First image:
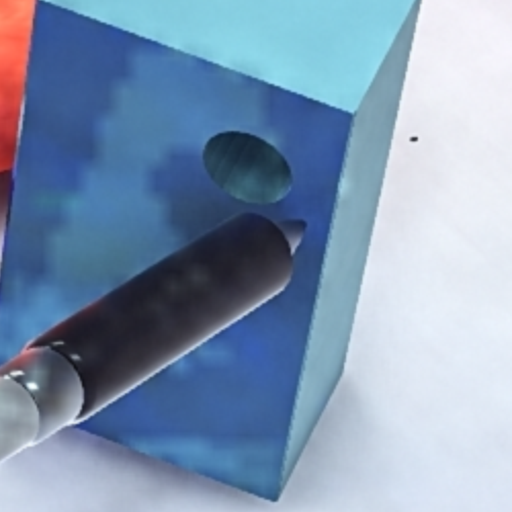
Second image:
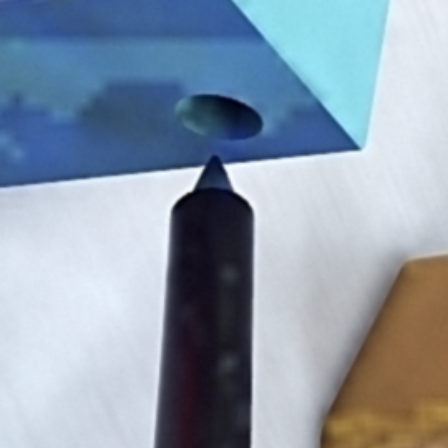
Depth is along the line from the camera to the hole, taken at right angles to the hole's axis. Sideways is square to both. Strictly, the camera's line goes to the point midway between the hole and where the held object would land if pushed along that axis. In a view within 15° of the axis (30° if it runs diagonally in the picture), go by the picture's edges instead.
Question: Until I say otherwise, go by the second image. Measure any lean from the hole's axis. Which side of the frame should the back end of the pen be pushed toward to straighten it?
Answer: Left
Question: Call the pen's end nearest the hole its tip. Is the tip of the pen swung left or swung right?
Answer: It's swung left.
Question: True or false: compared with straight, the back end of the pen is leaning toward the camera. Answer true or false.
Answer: true
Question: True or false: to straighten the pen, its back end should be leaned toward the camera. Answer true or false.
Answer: false
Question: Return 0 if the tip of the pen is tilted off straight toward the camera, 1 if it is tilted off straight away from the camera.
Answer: 1
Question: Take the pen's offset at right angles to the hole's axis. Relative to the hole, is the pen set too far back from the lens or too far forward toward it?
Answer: Too far back from the lens, 8.9 mm.
